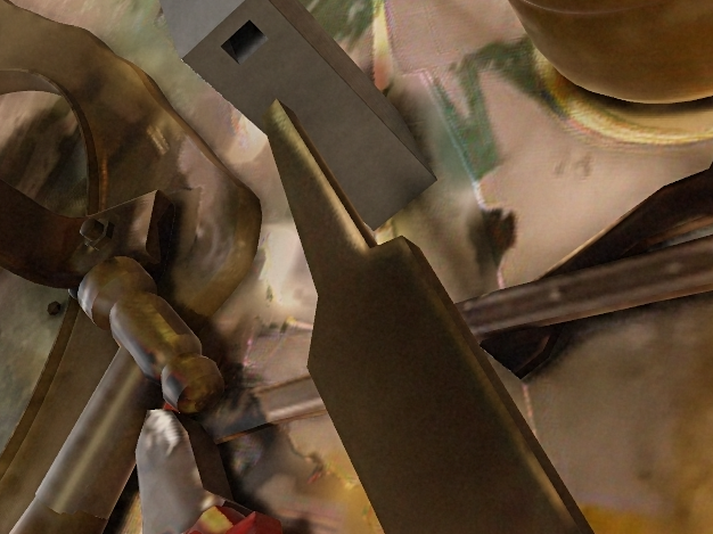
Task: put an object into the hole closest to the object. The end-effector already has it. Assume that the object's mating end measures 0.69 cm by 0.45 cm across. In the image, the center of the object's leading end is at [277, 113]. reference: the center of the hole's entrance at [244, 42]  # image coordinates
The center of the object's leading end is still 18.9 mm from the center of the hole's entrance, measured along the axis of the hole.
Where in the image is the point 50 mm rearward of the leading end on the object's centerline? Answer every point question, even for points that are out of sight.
[355, 281]
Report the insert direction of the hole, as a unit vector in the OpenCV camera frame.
[-0.36, -0.75, 0.56]
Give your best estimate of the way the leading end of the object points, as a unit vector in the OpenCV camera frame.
[-0.37, -0.73, 0.57]
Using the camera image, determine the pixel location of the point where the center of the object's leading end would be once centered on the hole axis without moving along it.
[266, 94]
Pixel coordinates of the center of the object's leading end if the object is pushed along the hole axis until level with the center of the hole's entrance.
[254, 62]
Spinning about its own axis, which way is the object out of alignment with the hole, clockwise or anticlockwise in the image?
It's out anticlockwise.
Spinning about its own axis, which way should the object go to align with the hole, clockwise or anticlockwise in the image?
It should go clockwise.
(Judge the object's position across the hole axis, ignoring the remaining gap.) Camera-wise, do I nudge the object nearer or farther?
nearer
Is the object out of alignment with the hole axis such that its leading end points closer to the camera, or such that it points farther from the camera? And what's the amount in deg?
Farther, 1 deg
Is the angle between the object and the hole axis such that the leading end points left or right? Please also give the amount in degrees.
Left, 1 deg
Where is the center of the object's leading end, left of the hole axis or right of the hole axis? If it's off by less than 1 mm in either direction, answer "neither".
neither
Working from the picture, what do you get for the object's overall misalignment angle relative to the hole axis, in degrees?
1 deg
